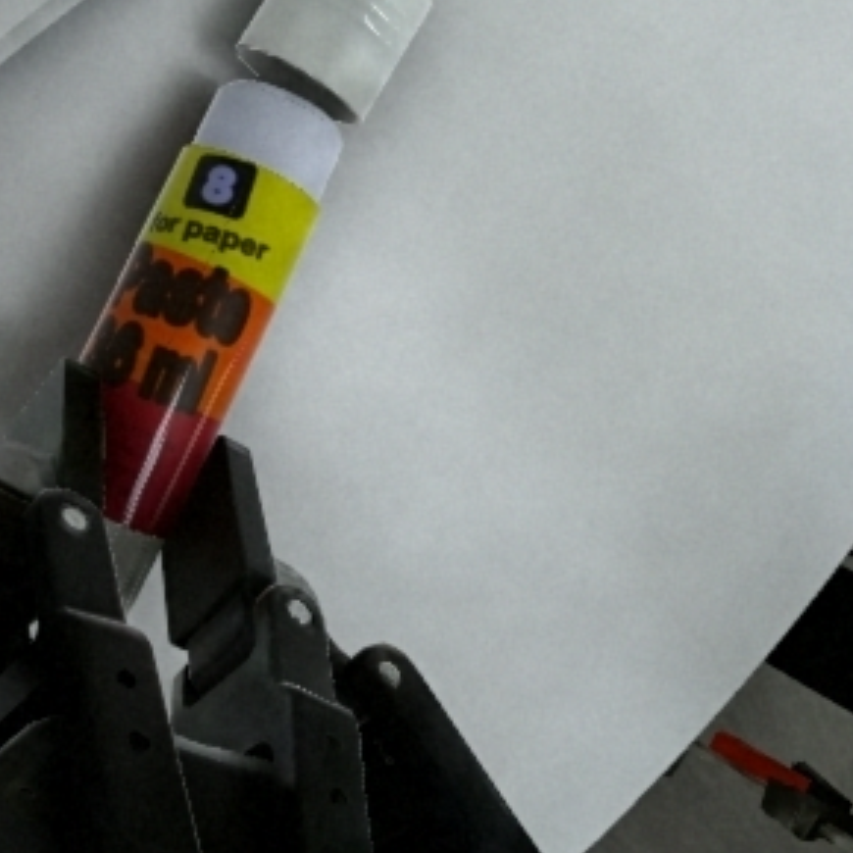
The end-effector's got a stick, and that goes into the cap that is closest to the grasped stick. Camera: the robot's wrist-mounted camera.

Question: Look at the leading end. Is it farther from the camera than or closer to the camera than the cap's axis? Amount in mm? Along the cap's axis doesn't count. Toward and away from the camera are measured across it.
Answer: Hard to tell from this view: somewhere between 7.0 mm closer and 5.0 mm farther. A closer look or another angle would help.

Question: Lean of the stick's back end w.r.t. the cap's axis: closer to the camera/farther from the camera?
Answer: closer

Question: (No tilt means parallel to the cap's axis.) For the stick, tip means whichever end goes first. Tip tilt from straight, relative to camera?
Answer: 8° away from the camera.

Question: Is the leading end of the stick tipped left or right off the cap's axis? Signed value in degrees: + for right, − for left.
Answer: -6

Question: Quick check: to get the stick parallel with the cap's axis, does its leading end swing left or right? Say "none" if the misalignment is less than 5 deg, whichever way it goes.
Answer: right

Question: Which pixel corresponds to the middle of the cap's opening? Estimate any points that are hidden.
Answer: [297, 86]

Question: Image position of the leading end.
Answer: [284, 109]

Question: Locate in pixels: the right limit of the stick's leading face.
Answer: [340, 136]

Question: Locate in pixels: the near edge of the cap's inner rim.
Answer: [305, 73]

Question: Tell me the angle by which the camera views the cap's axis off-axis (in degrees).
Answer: 78 deg

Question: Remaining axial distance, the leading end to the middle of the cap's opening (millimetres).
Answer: 5.3 mm

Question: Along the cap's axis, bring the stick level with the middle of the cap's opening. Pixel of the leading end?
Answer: [298, 87]
